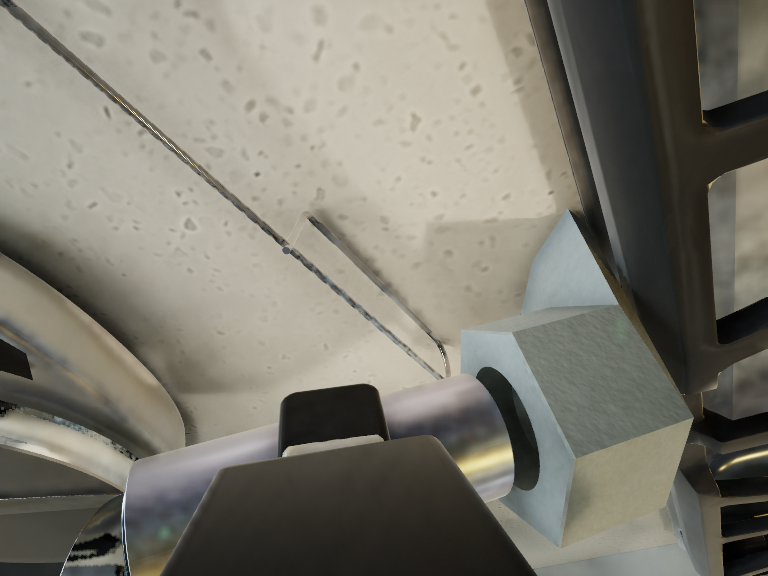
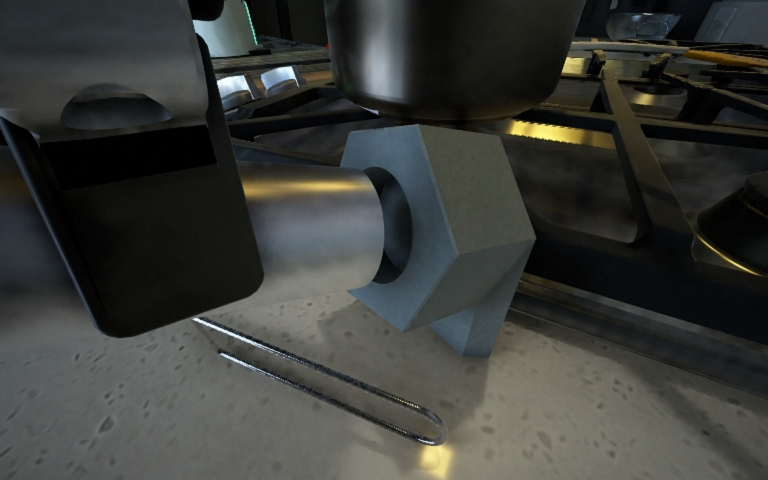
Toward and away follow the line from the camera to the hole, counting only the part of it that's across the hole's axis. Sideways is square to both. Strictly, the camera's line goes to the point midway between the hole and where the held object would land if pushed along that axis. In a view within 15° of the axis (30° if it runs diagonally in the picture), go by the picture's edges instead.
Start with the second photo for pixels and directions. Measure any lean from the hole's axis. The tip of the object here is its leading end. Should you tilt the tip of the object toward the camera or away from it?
away

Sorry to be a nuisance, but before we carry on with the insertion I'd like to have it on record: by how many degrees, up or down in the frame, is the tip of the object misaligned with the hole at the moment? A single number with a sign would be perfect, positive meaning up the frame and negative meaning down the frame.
-2°

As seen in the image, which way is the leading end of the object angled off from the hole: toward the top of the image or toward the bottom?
bottom

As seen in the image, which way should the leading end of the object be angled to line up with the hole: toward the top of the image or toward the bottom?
top
